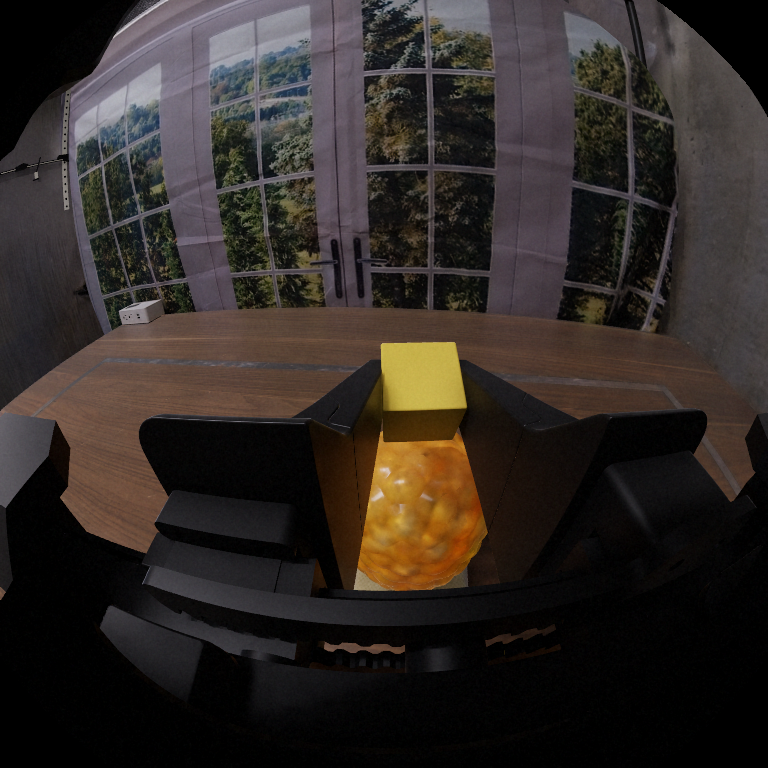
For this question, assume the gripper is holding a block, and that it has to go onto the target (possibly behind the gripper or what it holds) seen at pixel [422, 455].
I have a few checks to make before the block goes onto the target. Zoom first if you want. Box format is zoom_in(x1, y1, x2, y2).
zoom_in(310, 310, 550, 550)
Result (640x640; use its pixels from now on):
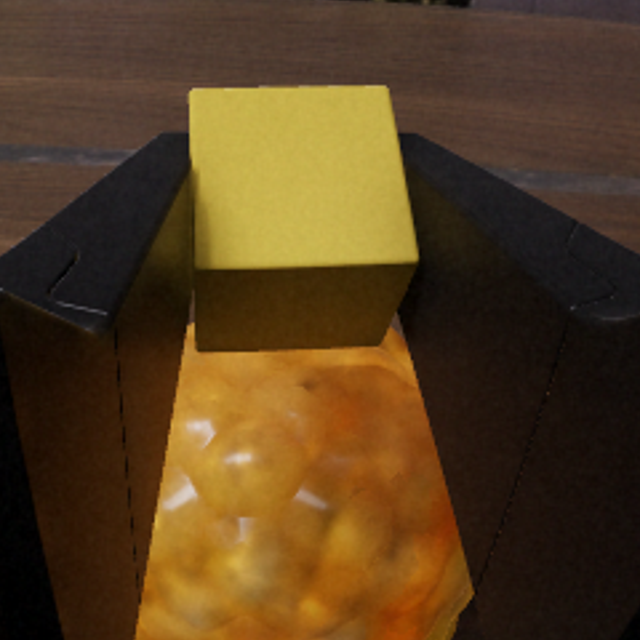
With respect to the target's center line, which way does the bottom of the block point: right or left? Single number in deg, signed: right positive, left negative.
-4.0
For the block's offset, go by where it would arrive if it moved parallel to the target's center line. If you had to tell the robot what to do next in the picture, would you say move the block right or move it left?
I'd say move it right.
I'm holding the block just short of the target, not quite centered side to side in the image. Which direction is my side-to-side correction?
Rightward.
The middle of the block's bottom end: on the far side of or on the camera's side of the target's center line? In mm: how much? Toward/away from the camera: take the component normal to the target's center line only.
camera's side, 9 mm
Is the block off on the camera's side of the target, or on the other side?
the camera's side
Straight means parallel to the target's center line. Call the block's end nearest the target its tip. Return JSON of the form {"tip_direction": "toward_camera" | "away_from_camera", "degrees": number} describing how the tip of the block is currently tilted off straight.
{"tip_direction": "away_from_camera", "degrees": 26.6}
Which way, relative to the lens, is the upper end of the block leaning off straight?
Toward the lens
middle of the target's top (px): (299, 388)
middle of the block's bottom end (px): (283, 268)
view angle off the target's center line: 46.0 deg
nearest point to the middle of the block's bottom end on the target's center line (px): (307, 232)
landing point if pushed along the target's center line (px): (277, 426)
